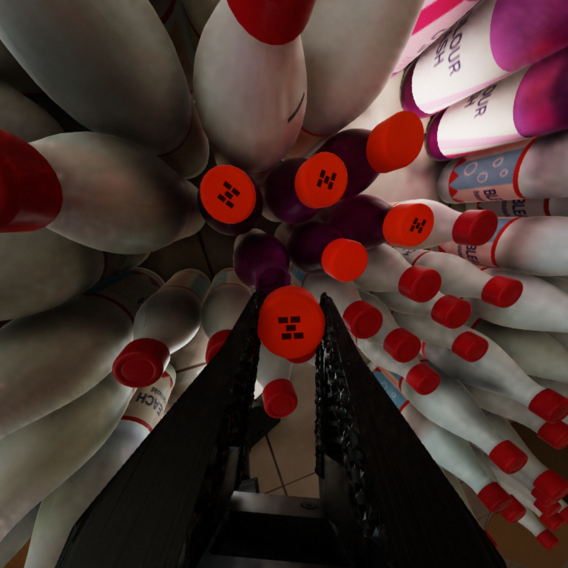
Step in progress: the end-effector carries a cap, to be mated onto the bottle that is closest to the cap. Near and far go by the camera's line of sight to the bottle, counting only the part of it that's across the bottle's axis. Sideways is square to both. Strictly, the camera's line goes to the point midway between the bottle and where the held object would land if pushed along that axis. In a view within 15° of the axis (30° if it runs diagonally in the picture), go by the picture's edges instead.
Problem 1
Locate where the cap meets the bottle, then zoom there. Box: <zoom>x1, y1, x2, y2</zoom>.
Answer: <zoom>210, 230, 340, 360</zoom>
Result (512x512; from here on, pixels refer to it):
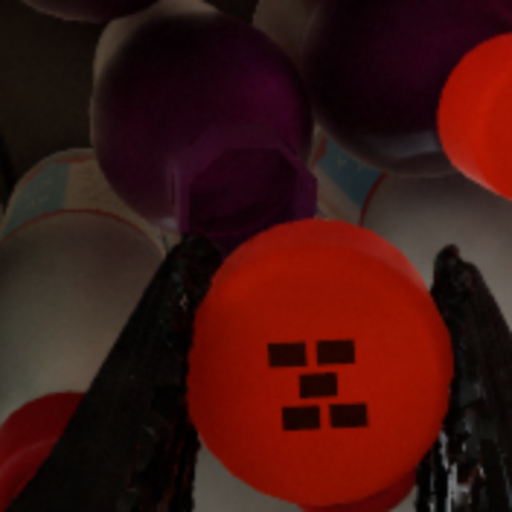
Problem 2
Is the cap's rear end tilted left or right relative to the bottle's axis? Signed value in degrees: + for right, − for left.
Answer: -8
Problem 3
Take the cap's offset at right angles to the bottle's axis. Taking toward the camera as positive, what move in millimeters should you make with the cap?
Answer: 5.2 mm
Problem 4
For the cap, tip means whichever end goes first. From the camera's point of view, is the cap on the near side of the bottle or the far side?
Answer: The far side.
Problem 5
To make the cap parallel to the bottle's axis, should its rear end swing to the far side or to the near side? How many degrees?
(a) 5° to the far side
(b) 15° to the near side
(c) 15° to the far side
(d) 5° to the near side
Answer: c
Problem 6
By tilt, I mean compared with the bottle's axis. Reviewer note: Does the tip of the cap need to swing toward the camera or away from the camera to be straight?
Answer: The tip needs to swing 15° toward the camera.
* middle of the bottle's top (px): (249, 207)
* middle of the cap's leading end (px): (316, 337)
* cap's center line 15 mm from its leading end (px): (318, 381)
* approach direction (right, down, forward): [-0.22, -0.31, 0.92]
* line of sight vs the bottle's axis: 21°
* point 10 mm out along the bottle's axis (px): (260, 227)
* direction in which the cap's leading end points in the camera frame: [0.02, -0.15, 0.99]
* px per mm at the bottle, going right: 6.0
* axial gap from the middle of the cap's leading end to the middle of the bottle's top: 38.0 mm
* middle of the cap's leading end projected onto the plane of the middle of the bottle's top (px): (259, 234)
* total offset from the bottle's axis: 5.3 mm
